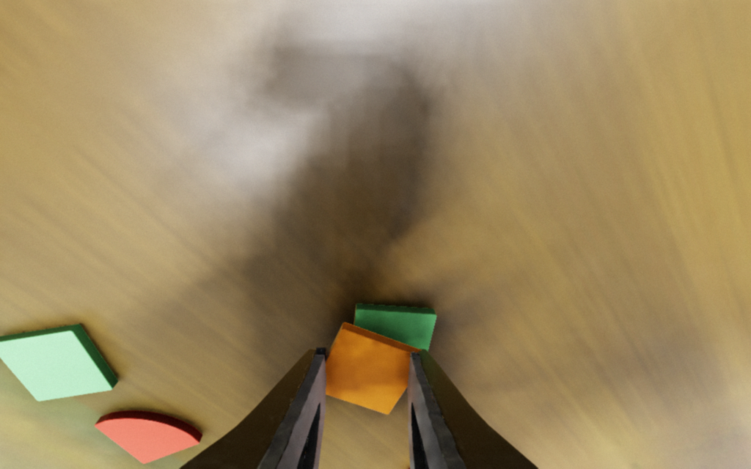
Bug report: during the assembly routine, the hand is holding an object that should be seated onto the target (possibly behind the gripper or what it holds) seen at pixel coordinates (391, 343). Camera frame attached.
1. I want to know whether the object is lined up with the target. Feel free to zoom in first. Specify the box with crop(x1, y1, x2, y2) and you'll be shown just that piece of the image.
crop(250, 219, 500, 469)
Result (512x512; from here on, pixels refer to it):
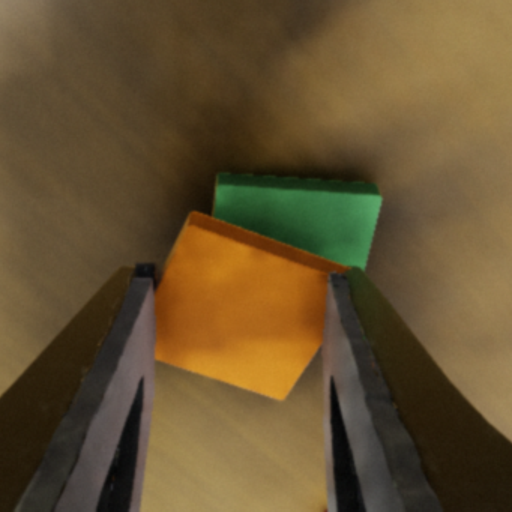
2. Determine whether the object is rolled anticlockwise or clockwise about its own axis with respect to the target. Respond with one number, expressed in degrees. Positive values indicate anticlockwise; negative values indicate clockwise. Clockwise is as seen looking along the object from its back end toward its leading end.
-17
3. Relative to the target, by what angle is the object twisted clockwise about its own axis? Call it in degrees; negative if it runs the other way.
17
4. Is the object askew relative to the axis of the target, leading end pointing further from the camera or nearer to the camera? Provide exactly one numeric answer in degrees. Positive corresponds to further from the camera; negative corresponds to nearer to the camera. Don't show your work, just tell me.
1
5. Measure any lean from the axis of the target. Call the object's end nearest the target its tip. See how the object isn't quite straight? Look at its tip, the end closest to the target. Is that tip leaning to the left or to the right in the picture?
Right
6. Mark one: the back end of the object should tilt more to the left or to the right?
right
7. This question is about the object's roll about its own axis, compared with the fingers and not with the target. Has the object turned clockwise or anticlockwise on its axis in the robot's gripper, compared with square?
clockwise
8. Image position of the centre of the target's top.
(289, 255)
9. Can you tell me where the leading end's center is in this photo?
(240, 301)
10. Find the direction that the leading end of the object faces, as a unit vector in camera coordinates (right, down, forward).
[0.02, -0.41, 0.91]
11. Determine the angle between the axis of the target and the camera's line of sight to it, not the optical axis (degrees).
44 degrees
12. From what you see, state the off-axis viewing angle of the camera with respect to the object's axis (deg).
46 degrees
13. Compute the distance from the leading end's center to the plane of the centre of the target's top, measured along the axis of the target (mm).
8.1 mm
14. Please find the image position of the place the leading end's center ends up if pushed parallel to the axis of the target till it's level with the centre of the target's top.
(238, 260)
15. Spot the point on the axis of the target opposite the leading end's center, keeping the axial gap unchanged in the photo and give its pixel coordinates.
(294, 296)
